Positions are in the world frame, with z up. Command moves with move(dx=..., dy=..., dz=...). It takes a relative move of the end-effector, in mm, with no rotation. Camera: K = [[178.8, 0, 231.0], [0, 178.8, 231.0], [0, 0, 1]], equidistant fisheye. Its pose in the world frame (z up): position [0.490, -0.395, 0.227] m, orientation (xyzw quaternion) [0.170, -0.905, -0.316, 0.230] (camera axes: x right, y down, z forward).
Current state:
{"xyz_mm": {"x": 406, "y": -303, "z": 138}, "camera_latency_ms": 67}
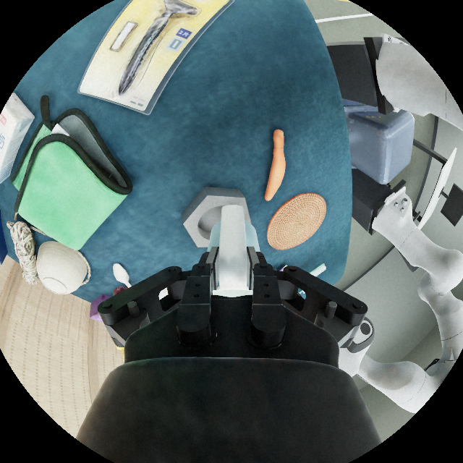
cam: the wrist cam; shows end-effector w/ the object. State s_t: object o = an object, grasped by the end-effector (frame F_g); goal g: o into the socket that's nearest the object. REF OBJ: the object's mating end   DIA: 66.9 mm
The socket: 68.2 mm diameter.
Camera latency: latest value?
67 ms
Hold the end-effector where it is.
move(dx=0, dy=0, dz=0)
